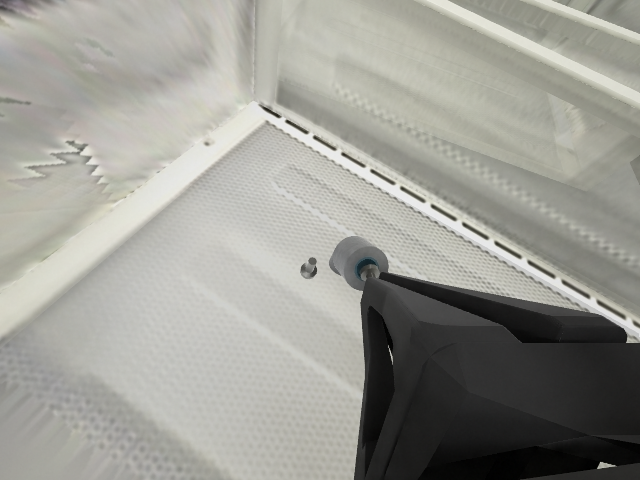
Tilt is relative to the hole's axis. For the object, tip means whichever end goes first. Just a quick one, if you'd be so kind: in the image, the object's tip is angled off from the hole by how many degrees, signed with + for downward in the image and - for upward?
-26°
